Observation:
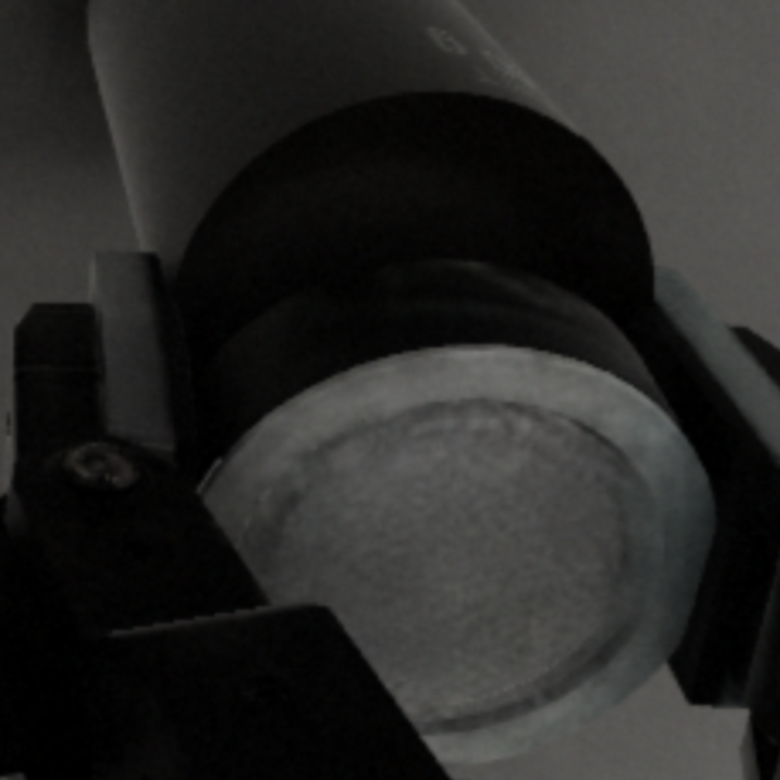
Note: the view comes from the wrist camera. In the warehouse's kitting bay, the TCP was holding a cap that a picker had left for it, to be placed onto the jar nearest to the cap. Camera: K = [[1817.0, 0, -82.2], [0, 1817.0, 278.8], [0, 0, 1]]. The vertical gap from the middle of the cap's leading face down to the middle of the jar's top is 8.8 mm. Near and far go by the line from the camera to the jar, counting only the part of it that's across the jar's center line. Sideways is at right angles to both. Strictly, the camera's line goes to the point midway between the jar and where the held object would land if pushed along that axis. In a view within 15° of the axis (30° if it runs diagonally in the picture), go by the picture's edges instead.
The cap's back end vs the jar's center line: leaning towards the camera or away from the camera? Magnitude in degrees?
Away, 4°

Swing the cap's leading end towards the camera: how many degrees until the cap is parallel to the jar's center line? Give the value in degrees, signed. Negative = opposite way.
-4

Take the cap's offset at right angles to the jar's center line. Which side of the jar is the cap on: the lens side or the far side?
the far side

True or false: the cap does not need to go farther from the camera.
True

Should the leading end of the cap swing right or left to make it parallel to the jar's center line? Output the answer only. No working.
Left

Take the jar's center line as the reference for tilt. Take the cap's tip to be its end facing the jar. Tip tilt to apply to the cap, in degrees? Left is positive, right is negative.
+3°

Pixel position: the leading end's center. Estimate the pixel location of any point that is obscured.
[407, 475]

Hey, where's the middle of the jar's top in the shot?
[409, 319]

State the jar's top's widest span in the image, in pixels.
492 px

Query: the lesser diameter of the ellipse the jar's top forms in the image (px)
419 px

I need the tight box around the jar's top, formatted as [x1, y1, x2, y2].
[170, 91, 652, 524]

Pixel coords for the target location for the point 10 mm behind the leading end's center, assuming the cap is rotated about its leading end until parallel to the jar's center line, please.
[438, 543]

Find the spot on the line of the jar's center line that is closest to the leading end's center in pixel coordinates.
[436, 368]

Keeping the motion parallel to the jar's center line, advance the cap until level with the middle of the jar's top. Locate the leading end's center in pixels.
[383, 422]
